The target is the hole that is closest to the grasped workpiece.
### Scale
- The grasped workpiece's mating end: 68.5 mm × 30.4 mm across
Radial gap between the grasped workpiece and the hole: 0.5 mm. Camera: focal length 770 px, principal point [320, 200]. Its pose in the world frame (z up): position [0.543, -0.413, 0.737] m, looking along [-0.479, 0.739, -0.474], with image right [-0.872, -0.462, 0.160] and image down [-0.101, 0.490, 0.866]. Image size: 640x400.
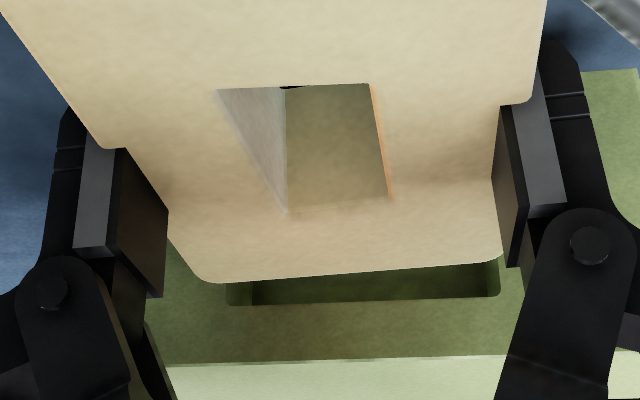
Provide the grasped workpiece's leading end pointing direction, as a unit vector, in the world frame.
[-0.56, 0.83, 0.00]

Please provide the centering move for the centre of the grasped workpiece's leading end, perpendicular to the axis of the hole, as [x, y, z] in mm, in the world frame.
[-1.5, -1.0, -3.2]

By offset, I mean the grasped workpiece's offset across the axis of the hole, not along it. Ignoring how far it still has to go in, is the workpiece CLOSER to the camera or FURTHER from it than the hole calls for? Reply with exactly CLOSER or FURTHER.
CLOSER

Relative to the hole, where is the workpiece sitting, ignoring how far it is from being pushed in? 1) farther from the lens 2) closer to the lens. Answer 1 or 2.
2

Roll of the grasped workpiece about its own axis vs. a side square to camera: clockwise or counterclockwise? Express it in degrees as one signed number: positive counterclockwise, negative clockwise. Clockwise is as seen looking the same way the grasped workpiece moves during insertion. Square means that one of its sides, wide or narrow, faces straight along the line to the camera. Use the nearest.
-5

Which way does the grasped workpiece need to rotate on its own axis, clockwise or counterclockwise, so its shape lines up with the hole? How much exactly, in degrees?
clockwise, 3°

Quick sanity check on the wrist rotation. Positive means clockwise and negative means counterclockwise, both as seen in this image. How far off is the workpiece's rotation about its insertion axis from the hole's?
-3°

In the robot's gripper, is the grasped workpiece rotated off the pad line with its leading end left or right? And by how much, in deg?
left, 2°

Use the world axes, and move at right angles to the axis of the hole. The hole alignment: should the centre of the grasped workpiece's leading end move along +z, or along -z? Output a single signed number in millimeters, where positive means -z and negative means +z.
3

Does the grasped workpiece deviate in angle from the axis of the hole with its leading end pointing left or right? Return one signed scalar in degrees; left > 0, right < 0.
1

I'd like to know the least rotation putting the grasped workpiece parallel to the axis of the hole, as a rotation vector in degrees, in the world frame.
[0, 0, 1]

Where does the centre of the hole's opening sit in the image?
[359, 244]

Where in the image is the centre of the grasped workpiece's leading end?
[346, 214]

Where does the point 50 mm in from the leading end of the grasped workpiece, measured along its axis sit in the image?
[324, 86]

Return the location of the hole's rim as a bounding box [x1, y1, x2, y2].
[224, 184, 501, 306]

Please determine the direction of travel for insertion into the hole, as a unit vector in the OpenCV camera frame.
[0.12, 0.46, 0.88]

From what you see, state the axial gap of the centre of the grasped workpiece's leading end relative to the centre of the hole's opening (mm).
25 mm

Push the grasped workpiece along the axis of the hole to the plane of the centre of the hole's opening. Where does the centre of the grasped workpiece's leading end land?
[354, 256]
